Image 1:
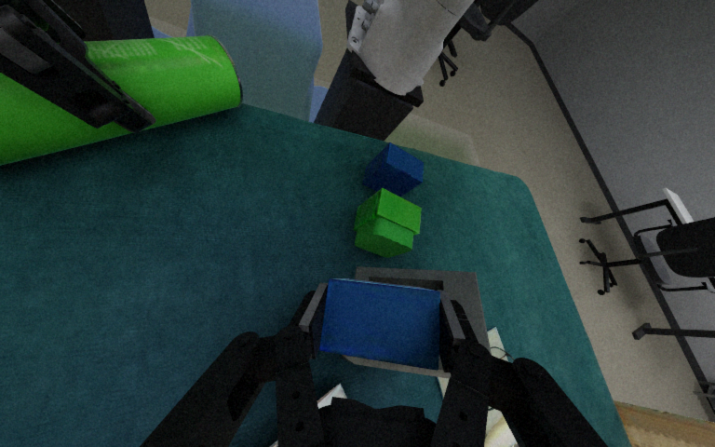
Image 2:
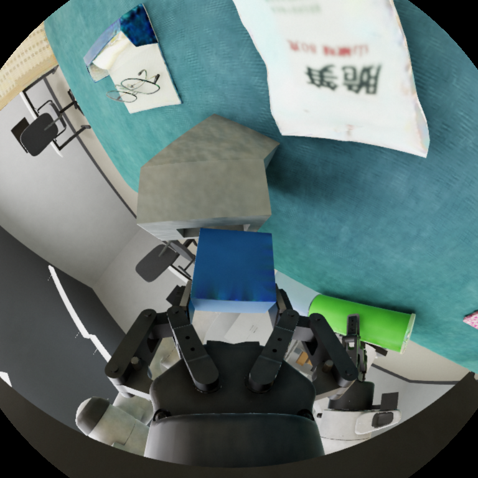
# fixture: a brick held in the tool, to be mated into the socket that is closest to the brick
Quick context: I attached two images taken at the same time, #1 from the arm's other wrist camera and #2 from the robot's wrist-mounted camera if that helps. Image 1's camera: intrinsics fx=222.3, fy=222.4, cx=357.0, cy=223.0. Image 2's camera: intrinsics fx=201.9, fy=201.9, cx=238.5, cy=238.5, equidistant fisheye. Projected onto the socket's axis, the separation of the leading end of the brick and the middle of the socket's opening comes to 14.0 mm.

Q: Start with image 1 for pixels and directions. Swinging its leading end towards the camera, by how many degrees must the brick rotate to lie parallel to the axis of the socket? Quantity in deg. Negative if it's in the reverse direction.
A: 25
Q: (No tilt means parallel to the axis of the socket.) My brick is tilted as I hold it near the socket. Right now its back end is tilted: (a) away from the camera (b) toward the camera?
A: b
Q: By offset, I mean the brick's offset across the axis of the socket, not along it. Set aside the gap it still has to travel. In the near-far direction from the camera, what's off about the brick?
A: It's too near the camera.
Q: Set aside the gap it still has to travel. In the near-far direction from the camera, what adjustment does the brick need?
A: Move it farther from the camera.
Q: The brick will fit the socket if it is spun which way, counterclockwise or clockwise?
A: counterclockwise
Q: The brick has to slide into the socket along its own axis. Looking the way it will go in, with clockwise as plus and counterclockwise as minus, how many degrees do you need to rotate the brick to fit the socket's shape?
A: -2°
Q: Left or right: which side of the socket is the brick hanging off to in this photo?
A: left
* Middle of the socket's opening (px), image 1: (403, 301)
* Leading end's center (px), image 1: (379, 306)
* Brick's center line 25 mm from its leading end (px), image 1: (378, 310)
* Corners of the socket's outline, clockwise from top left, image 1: (368, 276), (443, 280), (447, 332), (362, 323)
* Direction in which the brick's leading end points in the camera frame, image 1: [0.10, 0.24, 0.97]
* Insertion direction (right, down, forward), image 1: [0.19, 0.62, 0.76]
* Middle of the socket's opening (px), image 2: (213, 231)
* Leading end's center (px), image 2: (234, 242)
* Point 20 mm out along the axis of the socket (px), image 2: (215, 251)
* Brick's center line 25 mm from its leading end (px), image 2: (233, 265)
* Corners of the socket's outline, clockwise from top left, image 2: (175, 228), (250, 224), (244, 233), (183, 237)
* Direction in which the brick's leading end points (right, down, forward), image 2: [0.01, -0.83, 0.56]
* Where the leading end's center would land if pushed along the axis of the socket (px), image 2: (233, 227)
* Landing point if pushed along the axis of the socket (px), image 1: (380, 312)
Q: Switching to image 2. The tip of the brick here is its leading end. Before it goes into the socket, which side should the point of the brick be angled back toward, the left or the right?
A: It should be angled back toward the left.
